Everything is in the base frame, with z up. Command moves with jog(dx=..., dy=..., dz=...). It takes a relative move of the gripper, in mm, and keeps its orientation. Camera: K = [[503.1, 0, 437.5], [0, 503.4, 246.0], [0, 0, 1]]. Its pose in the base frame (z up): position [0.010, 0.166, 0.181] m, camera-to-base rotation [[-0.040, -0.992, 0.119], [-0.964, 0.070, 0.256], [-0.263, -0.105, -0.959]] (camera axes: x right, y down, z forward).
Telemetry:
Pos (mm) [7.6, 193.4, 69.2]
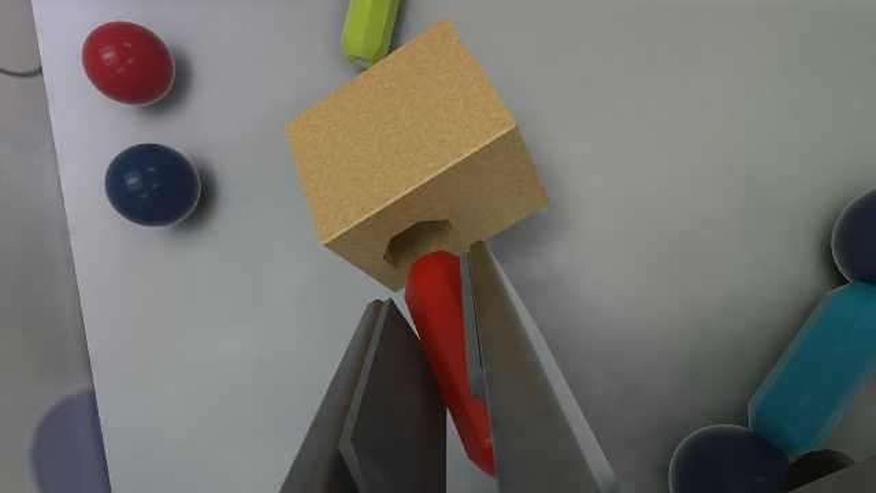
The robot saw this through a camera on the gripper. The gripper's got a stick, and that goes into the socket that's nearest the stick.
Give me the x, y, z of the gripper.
[7.6, 193.4, 69.2]

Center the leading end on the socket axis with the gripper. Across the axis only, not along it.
jog(dx=1.4, dy=-0.1, dz=3.6)
